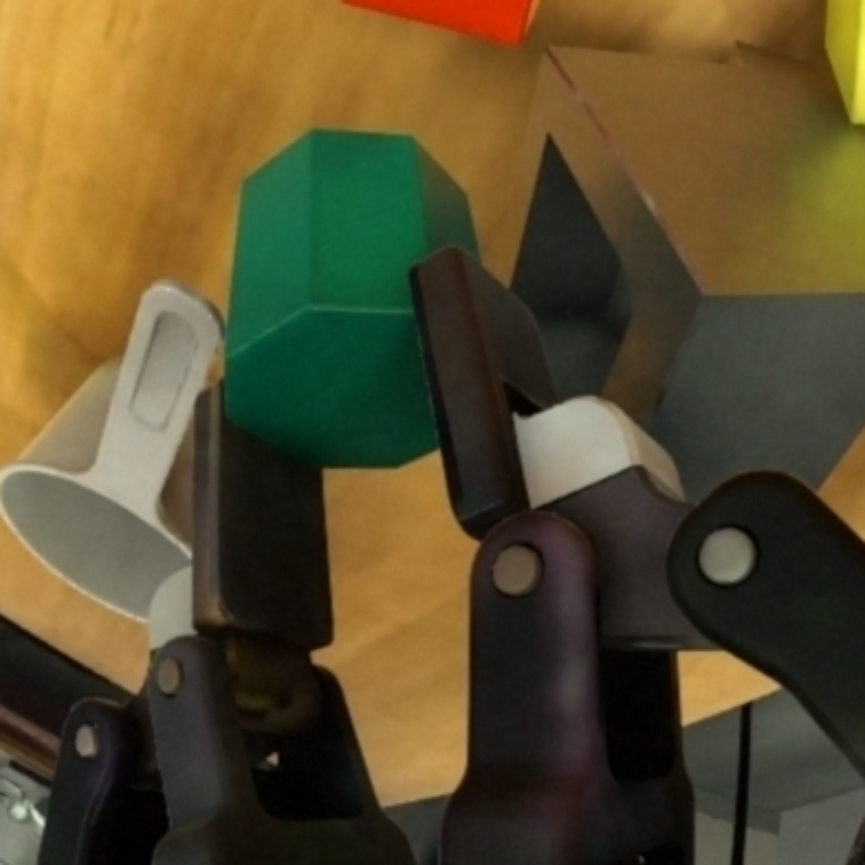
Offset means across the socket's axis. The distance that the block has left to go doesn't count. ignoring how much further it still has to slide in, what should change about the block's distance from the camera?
make it closer

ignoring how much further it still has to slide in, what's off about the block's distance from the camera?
it's too far

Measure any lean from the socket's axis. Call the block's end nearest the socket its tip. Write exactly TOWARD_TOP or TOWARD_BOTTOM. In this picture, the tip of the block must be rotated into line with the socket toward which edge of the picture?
TOWARD_TOP

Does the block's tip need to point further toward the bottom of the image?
No

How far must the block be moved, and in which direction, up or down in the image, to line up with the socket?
0.7 mm down

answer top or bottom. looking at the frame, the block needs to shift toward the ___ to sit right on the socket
bottom
